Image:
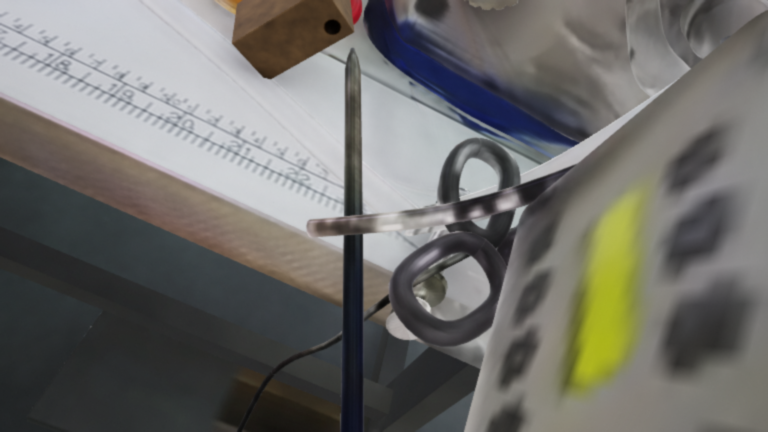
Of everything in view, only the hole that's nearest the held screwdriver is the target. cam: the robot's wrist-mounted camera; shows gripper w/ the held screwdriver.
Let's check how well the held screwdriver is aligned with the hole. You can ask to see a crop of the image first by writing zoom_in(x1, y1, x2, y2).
zoom_in(270, 0, 420, 150)
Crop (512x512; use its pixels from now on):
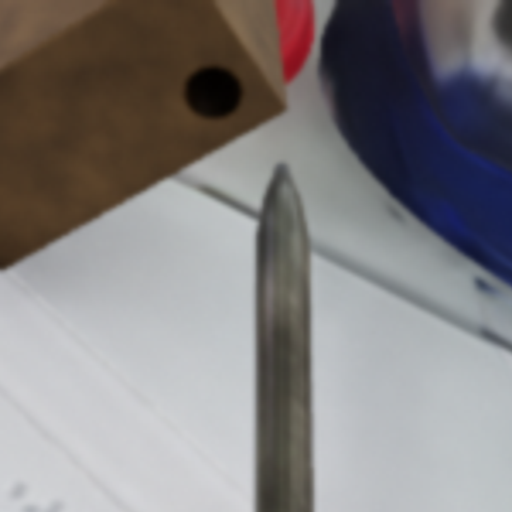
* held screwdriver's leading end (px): (282, 166)
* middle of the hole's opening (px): (213, 93)
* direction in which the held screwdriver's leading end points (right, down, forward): [-0.02, -0.87, 0.48]
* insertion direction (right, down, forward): [-0.10, -0.78, 0.62]
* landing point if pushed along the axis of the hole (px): (271, 69)
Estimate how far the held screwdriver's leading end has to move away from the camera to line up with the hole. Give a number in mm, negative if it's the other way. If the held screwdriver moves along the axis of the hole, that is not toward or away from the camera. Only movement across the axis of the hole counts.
2.6
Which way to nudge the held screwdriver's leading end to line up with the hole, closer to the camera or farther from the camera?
farther
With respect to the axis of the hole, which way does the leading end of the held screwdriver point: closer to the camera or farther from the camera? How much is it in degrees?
closer, 9°
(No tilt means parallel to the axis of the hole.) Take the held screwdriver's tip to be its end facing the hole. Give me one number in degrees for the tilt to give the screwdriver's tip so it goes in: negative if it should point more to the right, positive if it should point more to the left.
+5°
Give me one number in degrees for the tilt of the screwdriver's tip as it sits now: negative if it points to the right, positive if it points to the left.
-5°
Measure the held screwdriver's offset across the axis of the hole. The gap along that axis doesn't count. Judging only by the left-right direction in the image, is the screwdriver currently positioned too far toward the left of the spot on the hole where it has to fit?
No
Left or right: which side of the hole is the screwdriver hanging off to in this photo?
right
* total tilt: 10°
